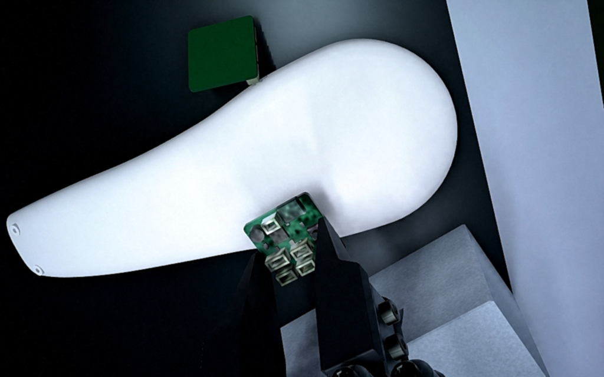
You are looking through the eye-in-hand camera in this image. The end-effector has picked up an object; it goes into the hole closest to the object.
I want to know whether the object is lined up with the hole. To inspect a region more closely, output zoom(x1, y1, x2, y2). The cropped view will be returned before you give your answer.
zoom(220, 97, 500, 377)
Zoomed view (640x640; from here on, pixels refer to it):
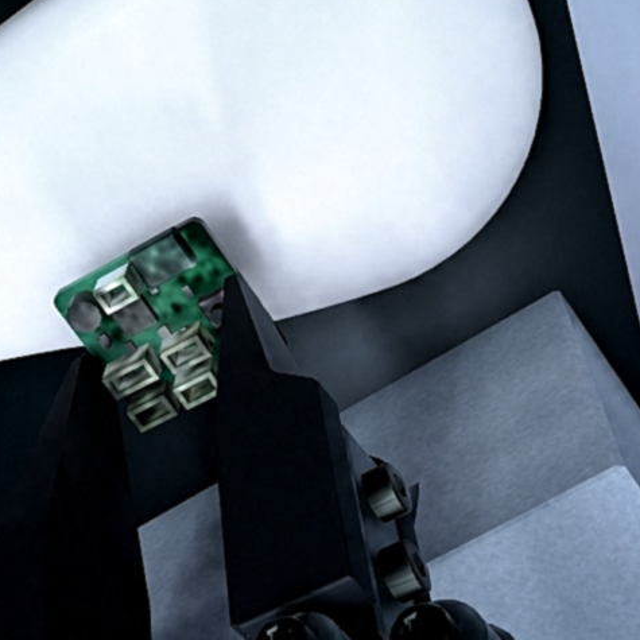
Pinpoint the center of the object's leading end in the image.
(214, 393)
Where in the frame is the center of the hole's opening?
(334, 547)
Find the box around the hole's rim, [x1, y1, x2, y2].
[253, 484, 419, 607]
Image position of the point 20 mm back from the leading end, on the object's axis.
(133, 281)
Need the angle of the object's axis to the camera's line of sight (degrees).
65.8°
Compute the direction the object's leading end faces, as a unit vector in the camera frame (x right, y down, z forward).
[0.55, 0.79, 0.29]
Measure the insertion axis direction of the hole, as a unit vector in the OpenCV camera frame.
[0.58, 0.78, 0.22]
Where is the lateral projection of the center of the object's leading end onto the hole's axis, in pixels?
(215, 393)
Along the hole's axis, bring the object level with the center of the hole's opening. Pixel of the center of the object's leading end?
(332, 547)
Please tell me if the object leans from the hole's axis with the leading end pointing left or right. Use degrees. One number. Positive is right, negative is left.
-1.5
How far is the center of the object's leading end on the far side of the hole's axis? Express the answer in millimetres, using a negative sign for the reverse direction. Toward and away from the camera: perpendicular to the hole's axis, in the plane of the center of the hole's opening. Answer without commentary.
+0.3
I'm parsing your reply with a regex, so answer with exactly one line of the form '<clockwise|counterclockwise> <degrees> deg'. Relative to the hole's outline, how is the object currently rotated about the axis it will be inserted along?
clockwise 2.4 deg
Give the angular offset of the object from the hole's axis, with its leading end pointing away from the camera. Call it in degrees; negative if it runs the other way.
+4.7
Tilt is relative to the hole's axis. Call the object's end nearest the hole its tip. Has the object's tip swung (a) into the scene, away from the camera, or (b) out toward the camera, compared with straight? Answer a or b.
a
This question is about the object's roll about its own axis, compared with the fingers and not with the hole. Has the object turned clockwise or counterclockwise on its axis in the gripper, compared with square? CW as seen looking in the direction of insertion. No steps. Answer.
Clockwise
